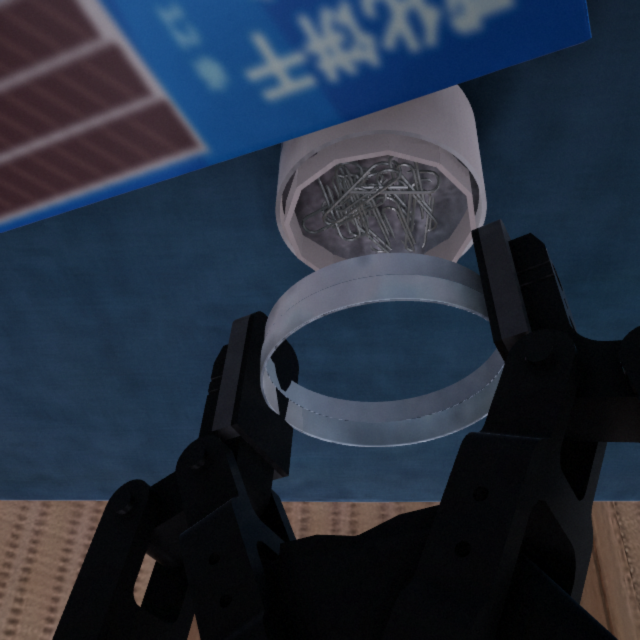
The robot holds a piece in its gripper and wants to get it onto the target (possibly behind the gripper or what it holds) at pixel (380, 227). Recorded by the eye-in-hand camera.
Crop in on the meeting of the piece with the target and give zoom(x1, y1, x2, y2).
zoom(160, 50, 550, 440)
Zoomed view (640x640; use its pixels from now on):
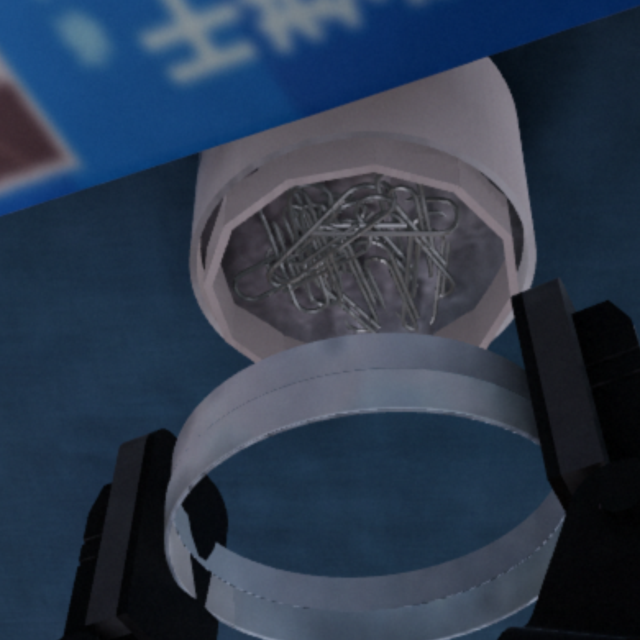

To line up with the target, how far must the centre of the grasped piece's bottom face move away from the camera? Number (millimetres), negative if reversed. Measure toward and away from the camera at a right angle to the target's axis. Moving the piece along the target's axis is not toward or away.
-2.9

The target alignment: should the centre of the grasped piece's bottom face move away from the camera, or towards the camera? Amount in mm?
Towards, 2.9 mm

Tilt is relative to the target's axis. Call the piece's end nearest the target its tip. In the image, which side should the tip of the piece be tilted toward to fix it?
Right

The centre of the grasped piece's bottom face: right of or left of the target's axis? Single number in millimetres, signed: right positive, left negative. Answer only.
0.3

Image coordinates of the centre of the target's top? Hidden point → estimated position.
(361, 291)

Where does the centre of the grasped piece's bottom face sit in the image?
(368, 470)

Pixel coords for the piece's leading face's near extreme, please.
(364, 333)

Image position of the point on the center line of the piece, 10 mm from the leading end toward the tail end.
(374, 526)

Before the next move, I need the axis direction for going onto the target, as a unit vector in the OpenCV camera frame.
[0.03, -0.78, 0.63]

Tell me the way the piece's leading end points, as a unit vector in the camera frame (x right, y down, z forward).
[-0.03, -0.77, 0.63]

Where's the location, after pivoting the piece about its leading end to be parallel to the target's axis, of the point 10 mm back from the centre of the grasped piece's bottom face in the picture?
(369, 526)

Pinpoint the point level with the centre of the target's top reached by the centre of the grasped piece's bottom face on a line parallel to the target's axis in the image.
(363, 304)
